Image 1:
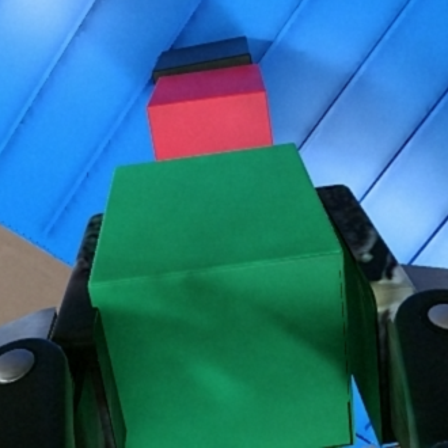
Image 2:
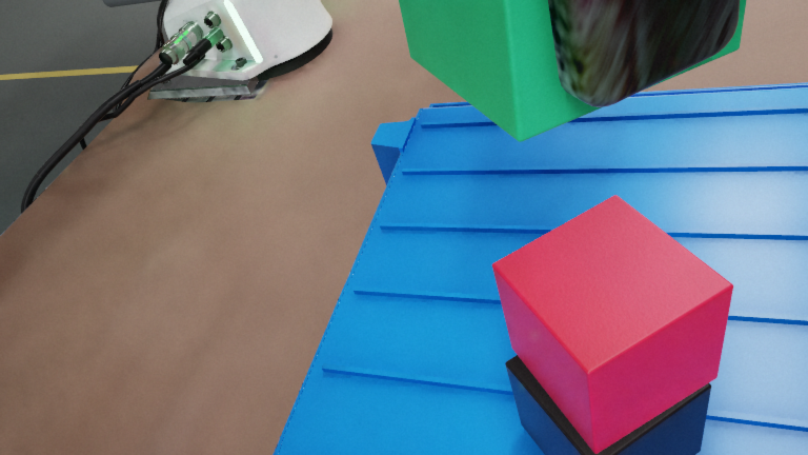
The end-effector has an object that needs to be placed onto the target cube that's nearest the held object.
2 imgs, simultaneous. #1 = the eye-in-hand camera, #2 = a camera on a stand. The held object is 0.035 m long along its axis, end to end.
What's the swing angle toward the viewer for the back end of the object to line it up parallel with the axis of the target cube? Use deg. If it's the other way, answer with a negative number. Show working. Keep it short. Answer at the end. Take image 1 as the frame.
If it were straight, the object would be seen about 29° from end-on
It's seen about 33° from end-on
Its back end leans 33 - 29 = 4° away from the viewer, so its leading end points toward the viewer
Answer: 4
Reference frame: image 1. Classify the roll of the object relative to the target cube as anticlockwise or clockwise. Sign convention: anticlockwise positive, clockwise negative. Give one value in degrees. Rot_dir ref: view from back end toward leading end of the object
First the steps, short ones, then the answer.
Across its leading end, its midline runs from (128, 243) to (301, 220)
Matched to the target cube, that would run from (129, 245) to (301, 218)
So it's rolled about 1° clockwise
Answer: -1
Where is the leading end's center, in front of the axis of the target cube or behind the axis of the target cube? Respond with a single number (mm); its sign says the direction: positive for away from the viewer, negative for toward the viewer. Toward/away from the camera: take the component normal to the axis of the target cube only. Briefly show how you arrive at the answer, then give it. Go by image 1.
Image 1: leading end at (215, 232), target cube at (214, 155)
Image 2: leading end at (557, 55), target cube at (603, 273)
Let g be the gap along the axis, d the offset away from image 1's camera, and s the offset to the right in image 1
s ≈ 0.8 mm
In image 1 it looks 15.3 mm out along the axis: 0.37 g + 0.93 d - 0.01 s = 15.3
In image 2 it looks 33.5 mm out along the axis: 0.64 g + 0.35 d + 0.69 s = 33.5
Solving: g = 54.3 mm, d = -5.1 mm
Answer: -5.1
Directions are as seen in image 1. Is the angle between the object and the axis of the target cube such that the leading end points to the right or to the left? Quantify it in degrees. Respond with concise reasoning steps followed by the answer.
Leading end at (215, 232)
30 mm back along its center line: (227, 344)
If it were straight, that would be at (213, 331)
The difference has a component of 14.7 px to the right
At about 6.58 px/mm, that's 14.7 / 6.58 = 2.2 mm
Its back end leans asin(2.2 / 30) = 4° that way, so its leading end points to the left
Answer: Left, 4°
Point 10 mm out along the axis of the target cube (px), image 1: (213, 168)
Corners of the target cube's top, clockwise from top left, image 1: (145, 106), (266, 89), (281, 202), (165, 217)
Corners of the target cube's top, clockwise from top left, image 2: (489, 263), (616, 192), (736, 284), (588, 375)
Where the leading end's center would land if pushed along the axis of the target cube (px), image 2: (578, 279)
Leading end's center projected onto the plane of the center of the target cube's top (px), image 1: (217, 137)
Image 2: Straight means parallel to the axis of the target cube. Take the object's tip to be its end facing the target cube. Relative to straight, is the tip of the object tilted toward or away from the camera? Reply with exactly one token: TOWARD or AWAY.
TOWARD
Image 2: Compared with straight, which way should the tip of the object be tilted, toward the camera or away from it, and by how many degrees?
Away from the camera, 6°
